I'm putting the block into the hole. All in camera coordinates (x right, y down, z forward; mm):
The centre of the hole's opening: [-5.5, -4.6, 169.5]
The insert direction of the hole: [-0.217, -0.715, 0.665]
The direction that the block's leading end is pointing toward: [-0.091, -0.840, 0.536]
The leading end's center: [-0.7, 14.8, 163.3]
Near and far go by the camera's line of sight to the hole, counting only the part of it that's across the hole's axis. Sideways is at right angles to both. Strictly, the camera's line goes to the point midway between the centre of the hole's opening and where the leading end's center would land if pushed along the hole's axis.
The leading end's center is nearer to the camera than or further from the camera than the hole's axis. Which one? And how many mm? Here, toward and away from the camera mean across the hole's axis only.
further, 9 mm

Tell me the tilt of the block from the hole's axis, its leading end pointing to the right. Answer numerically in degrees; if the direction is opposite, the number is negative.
9

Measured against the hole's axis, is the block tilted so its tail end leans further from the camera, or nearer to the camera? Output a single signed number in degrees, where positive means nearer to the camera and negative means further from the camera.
-9
